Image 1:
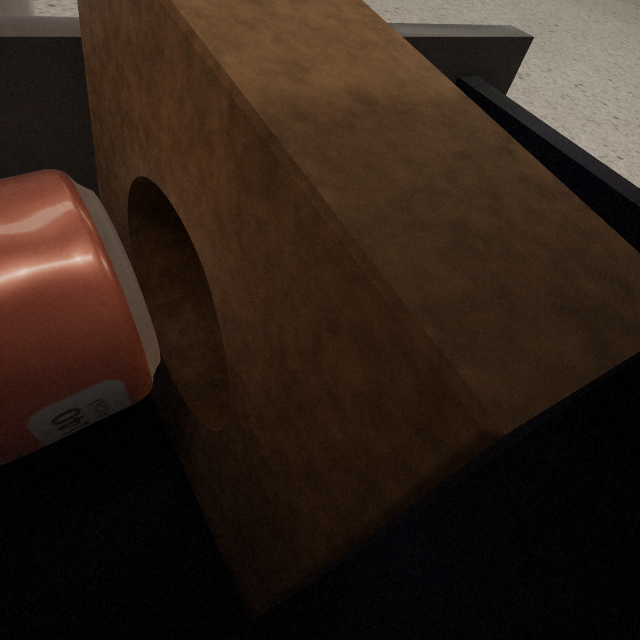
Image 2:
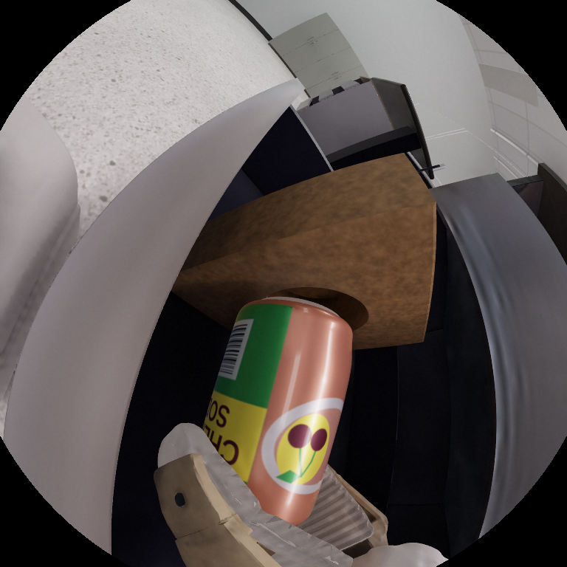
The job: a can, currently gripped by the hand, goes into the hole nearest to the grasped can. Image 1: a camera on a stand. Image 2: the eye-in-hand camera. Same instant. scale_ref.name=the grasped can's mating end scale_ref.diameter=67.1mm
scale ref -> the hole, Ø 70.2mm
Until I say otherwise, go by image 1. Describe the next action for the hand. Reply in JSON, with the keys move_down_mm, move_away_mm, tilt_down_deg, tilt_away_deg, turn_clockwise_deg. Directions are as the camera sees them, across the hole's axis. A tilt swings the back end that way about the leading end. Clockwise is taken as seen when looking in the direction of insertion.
{"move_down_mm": 10.5, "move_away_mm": -11.8, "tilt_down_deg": -5, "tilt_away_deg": -5, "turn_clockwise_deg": 0}
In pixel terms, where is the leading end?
[126, 279]
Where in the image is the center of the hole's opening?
[172, 307]
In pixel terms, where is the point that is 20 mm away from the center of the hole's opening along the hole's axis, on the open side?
[94, 329]
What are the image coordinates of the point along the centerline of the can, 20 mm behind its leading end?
[50, 304]
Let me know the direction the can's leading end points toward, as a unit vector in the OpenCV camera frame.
[0.84, -0.36, 0.40]
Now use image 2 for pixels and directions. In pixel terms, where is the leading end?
[298, 317]
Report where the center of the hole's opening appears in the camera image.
[314, 317]
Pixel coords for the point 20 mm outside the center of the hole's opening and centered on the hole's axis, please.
[311, 346]
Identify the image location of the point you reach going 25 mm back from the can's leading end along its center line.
[288, 359]
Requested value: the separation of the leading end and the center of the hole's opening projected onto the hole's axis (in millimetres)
7.2
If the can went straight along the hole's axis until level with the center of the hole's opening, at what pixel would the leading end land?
[299, 306]
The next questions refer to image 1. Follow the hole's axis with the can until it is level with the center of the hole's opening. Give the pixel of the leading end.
[151, 273]
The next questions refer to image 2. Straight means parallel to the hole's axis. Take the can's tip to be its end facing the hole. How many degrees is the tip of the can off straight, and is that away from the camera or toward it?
4°, toward the camera
